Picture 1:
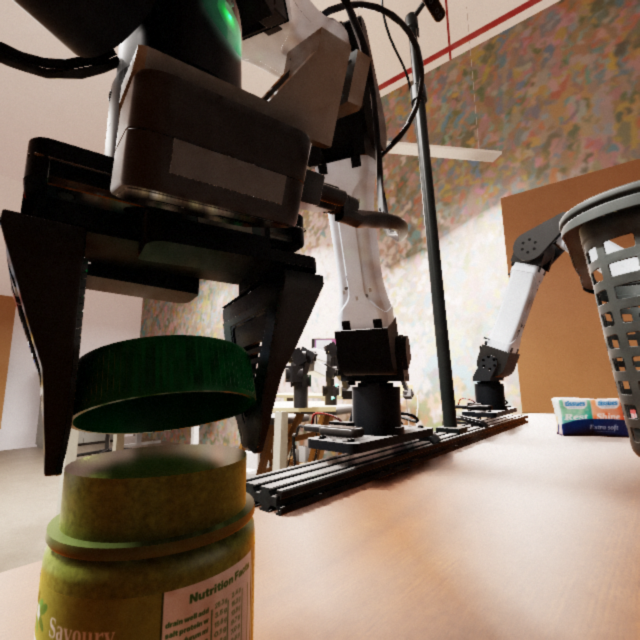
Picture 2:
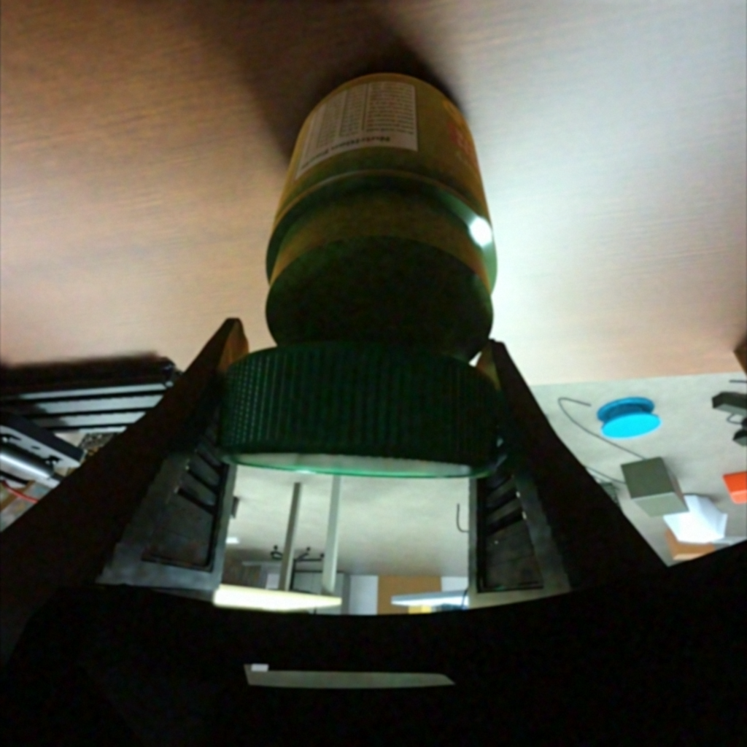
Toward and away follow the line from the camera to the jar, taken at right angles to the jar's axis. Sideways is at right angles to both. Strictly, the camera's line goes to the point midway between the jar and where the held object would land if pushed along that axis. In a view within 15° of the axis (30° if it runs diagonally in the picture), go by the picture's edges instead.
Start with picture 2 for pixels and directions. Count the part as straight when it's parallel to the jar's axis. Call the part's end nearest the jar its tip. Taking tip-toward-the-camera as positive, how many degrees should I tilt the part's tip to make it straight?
-17 degrees

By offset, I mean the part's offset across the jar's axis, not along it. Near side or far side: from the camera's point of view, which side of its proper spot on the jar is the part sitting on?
Far side

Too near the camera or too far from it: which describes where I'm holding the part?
Too far from it.

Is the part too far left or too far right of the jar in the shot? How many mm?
Left, 3.7 mm

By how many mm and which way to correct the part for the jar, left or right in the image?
3.7 mm right

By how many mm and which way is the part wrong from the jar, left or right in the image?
3.7 mm left
